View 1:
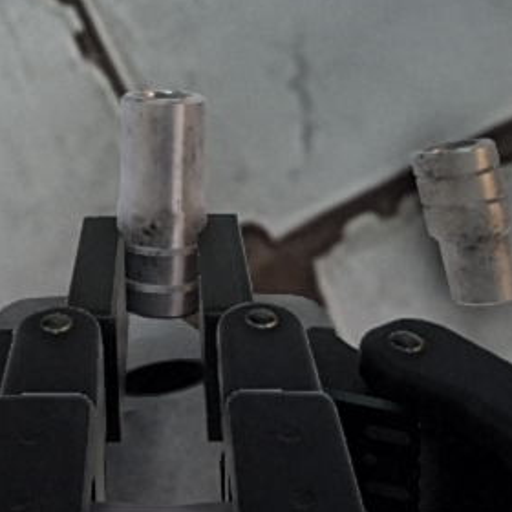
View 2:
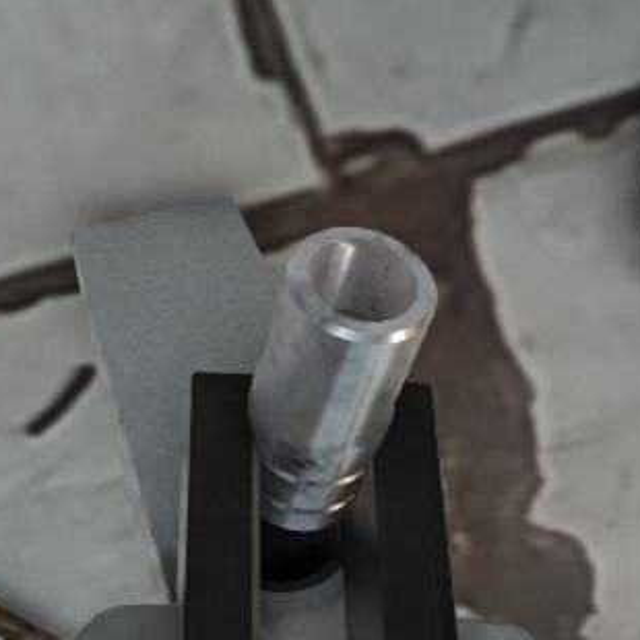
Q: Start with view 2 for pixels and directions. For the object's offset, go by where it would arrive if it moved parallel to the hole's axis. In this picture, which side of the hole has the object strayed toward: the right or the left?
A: It has strayed toward the right.
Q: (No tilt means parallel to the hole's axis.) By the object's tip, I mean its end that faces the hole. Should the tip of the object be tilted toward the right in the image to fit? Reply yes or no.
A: yes
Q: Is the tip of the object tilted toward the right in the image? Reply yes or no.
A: no
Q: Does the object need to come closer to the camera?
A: No.
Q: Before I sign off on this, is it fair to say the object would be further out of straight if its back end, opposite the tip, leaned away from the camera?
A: No
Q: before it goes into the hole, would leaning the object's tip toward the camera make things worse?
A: no
